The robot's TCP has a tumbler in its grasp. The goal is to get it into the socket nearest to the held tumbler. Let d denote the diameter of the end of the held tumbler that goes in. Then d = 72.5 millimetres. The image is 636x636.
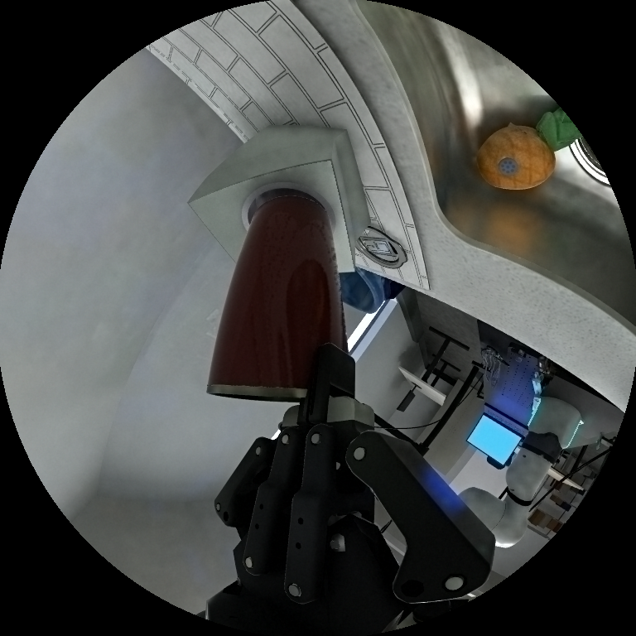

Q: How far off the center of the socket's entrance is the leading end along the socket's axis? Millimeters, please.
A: 3.0 mm

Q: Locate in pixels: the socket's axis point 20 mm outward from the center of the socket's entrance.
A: (283, 237)

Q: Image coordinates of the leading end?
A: (291, 225)

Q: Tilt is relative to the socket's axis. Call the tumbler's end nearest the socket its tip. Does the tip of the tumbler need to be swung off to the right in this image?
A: Yes.

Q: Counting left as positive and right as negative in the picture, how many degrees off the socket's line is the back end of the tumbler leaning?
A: -5°

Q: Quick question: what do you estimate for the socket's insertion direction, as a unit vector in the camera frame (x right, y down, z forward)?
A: [0.08, -0.90, 0.42]

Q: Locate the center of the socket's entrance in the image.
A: (287, 222)

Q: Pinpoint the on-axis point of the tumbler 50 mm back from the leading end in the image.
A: (287, 271)

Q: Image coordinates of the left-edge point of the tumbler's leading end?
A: (252, 220)

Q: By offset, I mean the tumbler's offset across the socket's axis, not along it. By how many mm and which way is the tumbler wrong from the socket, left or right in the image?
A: 4.0 mm right

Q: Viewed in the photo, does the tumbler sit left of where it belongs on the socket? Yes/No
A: No

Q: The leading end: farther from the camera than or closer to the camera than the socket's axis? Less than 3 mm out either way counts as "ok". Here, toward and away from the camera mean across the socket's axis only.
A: ok

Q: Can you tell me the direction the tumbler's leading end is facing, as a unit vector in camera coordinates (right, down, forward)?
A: [0.00, -0.92, 0.40]

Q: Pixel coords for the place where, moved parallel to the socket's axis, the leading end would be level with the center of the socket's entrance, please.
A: (292, 223)

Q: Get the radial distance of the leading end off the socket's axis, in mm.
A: 4.0 mm
